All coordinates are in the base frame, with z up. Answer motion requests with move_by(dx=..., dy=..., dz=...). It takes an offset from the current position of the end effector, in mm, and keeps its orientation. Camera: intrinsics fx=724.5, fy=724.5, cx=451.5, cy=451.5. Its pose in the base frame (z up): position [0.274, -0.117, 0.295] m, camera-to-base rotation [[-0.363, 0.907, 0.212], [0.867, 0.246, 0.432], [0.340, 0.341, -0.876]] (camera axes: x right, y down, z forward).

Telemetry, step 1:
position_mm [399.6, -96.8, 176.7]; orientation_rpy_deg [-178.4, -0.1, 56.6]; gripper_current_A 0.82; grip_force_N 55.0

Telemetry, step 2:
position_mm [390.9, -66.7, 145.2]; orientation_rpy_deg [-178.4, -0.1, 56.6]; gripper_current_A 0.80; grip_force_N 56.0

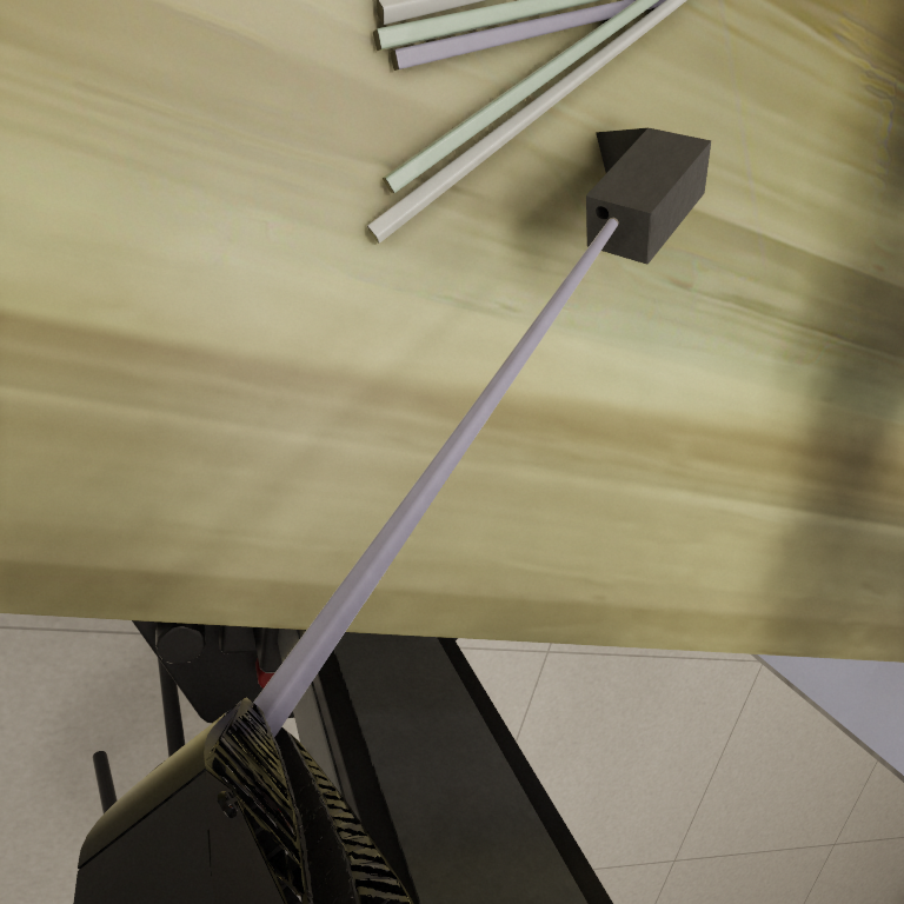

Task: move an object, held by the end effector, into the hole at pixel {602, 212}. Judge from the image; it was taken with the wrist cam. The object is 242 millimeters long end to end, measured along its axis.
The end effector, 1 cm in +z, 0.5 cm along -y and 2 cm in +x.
move_by(dx=20.0, dy=-5.0, dz=10.0)
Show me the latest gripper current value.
0.80 A
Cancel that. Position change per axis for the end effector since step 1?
[-8.7, 30.1, -31.5]
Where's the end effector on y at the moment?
-66.7
